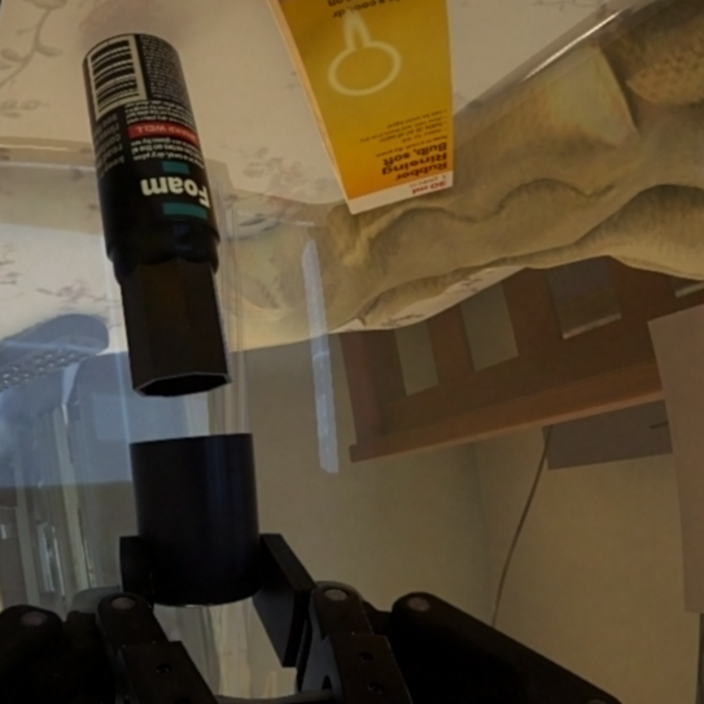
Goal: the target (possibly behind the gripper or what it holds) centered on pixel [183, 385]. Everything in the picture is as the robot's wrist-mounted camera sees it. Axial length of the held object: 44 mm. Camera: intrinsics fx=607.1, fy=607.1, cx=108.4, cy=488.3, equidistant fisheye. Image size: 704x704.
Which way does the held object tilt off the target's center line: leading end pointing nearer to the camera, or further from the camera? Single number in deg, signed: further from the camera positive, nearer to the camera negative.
-6
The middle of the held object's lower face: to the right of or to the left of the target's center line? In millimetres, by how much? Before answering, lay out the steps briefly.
Leading end at (190, 438), target at (183, 385)
Gap along the axis ≈ 15.2 mm
Pushed straight on, it lands at (183, 385)
Its miss has a component of 0.1 px to the left
Scale that way ≈ 3.55 px/mm
Offset = 0.1 / 3.55 = 0.0 mm
=> 0.0 mm
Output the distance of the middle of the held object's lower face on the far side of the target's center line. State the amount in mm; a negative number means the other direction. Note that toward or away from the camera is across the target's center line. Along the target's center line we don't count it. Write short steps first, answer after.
Leading end at (190, 438), target at (183, 385)
Gap along the axis ≈ 15.2 mm
Pushed straight on, it lands at (183, 385)
Its miss has a component of 0.7 px nearer to the camera
Scale that way ≈ 0.77 px/mm
Offset = 0.7 / 0.77 = 0.9 mm
=> -0.9
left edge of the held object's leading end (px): (128, 443)
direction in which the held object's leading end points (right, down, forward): [-0.09, -1.00, -0.05]
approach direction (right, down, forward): [-0.11, -0.99, 0.07]
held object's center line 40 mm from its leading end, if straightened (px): (207, 582)
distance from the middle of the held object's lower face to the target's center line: 0.9 mm
